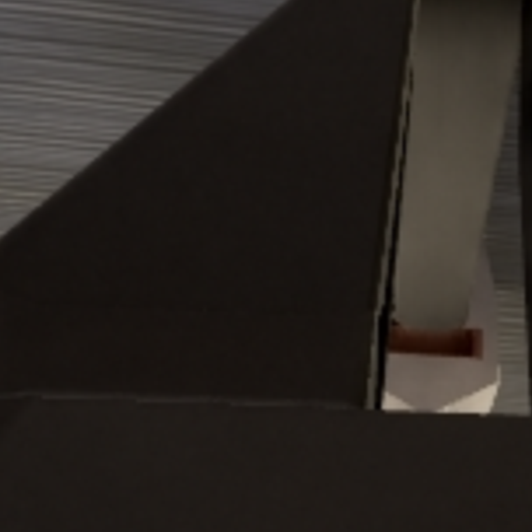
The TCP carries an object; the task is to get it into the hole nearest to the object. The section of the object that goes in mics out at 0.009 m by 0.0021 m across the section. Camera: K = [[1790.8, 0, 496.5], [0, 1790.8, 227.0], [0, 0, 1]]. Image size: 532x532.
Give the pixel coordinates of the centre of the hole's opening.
[427, 340]

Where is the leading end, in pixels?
[429, 323]

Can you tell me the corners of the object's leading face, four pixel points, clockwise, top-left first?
[393, 314], [465, 318], [465, 332], [392, 329]

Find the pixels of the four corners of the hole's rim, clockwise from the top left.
[381, 324], [474, 330], [474, 356], [380, 350]

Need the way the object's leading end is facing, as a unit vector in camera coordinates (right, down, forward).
[-0.09, 0.63, 0.77]

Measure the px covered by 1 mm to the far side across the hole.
8.3

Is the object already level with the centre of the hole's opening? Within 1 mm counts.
Yes

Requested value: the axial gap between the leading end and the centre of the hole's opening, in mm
0.6

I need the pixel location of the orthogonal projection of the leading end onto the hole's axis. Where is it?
[428, 337]

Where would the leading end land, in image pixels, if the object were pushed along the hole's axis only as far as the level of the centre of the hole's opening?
[428, 326]

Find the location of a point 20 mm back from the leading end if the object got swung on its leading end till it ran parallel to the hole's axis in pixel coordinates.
[454, 232]

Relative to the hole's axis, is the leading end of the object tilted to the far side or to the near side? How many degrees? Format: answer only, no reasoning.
8° to the near side

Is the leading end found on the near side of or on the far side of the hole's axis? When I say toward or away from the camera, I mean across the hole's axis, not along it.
Far side

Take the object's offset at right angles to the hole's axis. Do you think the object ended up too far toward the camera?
No

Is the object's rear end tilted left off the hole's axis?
Yes

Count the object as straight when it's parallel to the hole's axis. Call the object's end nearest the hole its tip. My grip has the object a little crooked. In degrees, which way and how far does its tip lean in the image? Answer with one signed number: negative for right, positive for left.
-5°
